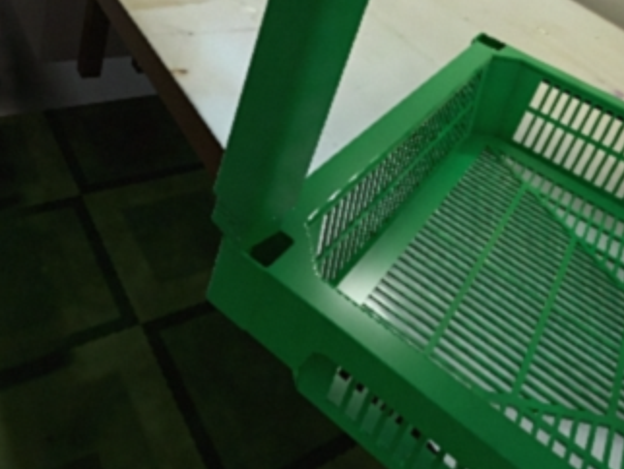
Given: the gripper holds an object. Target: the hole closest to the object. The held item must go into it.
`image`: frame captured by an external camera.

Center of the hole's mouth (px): [261, 239]
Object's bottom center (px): [244, 225]
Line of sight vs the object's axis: 47.4°
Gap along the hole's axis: 4.8 mm
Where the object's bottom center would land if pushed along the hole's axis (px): [240, 236]
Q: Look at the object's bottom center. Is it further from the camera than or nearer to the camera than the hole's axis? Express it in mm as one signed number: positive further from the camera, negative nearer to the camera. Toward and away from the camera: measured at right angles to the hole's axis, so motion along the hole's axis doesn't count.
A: -1.7
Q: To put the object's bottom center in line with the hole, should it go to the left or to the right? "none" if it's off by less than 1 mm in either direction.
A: Right
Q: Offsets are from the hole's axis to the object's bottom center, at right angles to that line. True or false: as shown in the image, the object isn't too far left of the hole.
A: False
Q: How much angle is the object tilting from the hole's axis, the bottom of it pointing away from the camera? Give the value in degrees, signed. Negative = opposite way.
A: 0.0
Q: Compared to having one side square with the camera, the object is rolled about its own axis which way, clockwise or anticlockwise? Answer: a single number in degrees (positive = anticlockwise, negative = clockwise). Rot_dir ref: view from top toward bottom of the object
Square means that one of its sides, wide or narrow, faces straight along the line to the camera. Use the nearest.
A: -35.2
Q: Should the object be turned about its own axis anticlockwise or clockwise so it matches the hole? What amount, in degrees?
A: Anticlockwise, 9.8°
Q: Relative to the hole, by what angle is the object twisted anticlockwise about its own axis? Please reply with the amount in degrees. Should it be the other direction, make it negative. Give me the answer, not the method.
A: -9.8
